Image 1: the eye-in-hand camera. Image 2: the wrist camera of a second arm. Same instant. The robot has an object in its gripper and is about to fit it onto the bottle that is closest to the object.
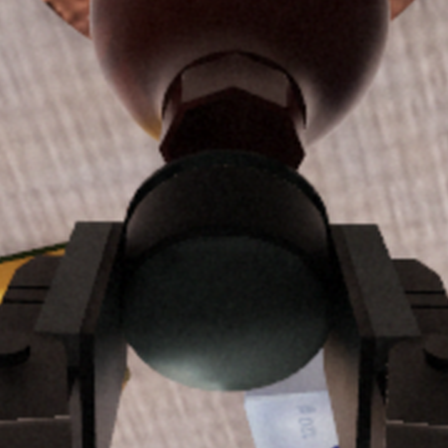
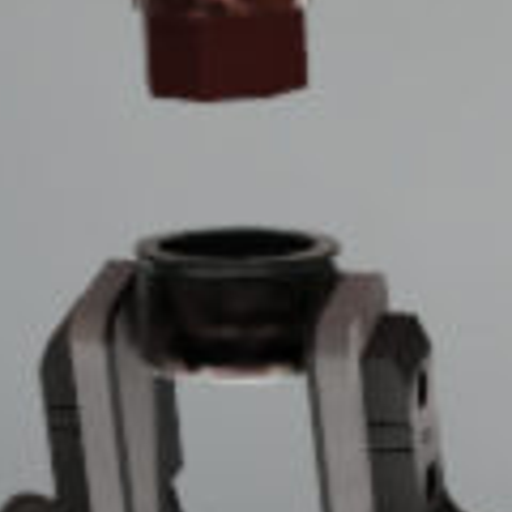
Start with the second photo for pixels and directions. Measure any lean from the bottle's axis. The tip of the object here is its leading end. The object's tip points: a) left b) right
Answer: b

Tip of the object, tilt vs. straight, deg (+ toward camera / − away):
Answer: -4°

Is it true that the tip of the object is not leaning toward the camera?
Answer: Yes

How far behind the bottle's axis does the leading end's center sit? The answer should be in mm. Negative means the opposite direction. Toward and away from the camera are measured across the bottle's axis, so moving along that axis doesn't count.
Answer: -0.2
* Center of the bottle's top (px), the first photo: (231, 151)
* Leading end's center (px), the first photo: (226, 233)
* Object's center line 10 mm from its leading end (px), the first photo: (225, 279)
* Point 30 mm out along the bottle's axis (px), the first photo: (226, 258)
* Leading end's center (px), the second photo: (237, 244)
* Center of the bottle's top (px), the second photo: (227, 86)
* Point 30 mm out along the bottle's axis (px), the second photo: (240, 286)
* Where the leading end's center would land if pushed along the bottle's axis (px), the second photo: (227, 86)
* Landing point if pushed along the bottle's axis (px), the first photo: (230, 152)
